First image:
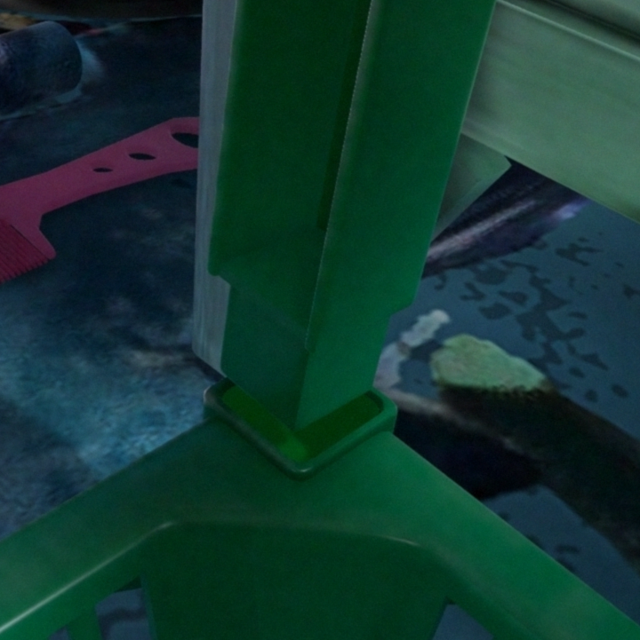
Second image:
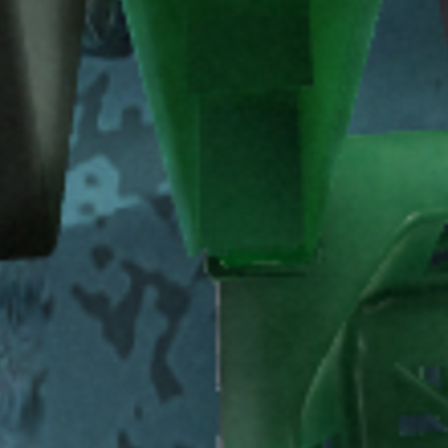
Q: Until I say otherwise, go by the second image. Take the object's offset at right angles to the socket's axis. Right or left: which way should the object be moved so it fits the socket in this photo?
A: right

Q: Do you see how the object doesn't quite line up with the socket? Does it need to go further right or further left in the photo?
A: It needs to go further right.

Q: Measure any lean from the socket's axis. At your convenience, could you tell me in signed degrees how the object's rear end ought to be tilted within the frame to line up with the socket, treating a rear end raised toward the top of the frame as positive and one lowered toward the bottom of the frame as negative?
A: -4°

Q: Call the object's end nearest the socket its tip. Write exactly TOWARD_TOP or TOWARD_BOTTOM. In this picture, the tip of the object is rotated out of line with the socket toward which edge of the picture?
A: TOWARD_BOTTOM
